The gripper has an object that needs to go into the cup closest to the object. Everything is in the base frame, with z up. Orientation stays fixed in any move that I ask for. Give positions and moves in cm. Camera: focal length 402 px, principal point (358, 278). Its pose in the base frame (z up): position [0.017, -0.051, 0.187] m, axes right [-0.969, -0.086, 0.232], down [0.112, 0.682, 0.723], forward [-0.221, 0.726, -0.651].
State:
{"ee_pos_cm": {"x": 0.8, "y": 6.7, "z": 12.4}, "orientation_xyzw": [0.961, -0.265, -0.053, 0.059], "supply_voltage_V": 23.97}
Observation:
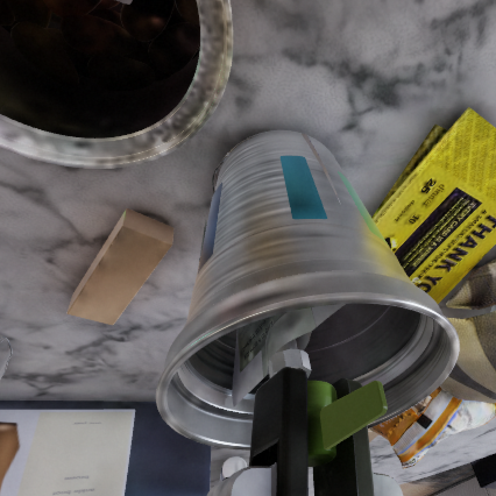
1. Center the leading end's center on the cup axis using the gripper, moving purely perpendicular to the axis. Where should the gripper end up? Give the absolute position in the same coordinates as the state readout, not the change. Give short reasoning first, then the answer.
Now at {"x": 0.8, "y": 6.7, "z": 12.4}
Move by {"x": -0.5, "y": 0.6, "z": 0.0}
x: 0.8 - 0.5 = 0.3
y: 6.7 + 0.6 = 7.3
z: 12.4 + 0.0 = 12.4
Answer: {"x": 0.3, "y": 7.3, "z": 12.4}
